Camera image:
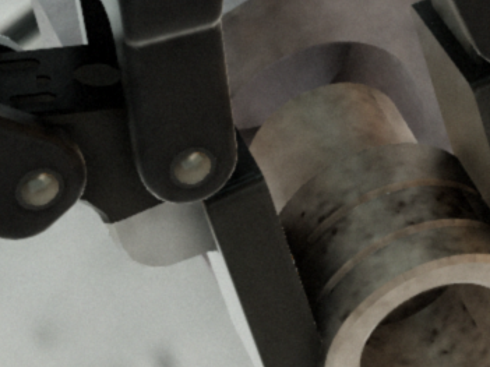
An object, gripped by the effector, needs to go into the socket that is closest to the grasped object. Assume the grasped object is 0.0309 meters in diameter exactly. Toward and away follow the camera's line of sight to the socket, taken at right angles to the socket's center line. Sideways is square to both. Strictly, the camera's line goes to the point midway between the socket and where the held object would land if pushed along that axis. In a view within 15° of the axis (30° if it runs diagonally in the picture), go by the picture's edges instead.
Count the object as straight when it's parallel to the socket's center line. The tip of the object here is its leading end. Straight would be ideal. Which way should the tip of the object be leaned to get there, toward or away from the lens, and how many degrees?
Away from the lens, 3°
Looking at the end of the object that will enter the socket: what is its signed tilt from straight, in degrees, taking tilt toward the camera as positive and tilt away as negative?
3°
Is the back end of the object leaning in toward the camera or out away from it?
away
